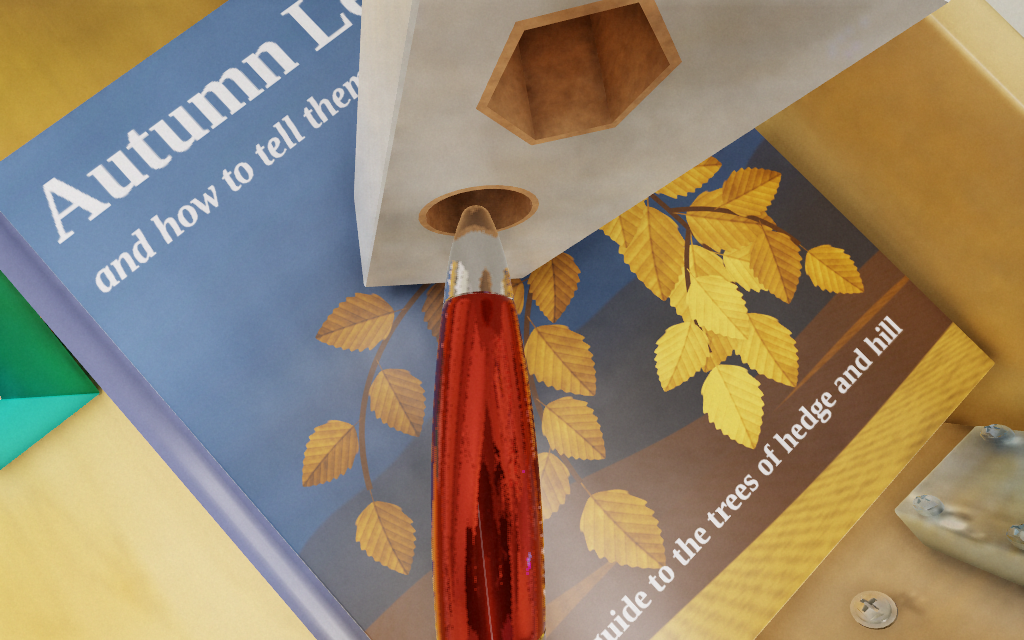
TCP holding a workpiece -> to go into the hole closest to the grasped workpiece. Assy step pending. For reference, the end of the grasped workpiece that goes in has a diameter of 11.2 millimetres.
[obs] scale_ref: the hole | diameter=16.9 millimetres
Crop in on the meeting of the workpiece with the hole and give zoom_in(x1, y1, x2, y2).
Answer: zoom_in(280, 110, 660, 490)
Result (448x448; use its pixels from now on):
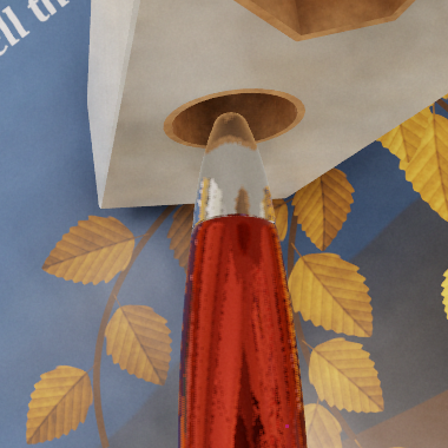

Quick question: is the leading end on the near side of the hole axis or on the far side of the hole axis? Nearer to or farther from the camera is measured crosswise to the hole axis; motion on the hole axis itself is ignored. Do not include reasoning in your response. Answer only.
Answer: near side

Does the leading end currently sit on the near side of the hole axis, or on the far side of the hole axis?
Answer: near side

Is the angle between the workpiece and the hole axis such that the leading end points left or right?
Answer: right

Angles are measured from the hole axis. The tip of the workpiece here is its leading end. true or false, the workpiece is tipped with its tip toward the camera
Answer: false

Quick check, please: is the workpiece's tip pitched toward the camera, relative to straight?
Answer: No

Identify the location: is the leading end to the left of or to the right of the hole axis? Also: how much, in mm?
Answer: left, 0.6 mm

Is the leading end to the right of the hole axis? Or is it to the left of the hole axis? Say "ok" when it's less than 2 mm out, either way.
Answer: ok

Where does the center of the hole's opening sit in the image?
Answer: [235, 122]

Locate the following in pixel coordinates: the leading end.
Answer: [230, 119]

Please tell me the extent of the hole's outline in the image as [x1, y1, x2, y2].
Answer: [171, 92, 297, 146]

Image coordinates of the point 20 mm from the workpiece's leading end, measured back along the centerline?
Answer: [236, 270]

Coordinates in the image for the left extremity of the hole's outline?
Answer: [172, 131]

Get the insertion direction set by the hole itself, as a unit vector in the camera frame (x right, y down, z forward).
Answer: [-0.16, -0.98, 0.12]

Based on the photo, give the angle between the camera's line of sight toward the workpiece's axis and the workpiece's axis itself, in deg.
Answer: 57 degrees

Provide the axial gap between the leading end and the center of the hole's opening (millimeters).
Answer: 0.6 mm

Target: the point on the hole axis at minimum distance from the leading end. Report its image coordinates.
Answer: [236, 127]

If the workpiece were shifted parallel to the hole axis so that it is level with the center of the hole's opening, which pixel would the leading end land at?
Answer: [230, 115]

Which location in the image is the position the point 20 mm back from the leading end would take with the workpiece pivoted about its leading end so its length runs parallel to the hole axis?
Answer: [254, 273]
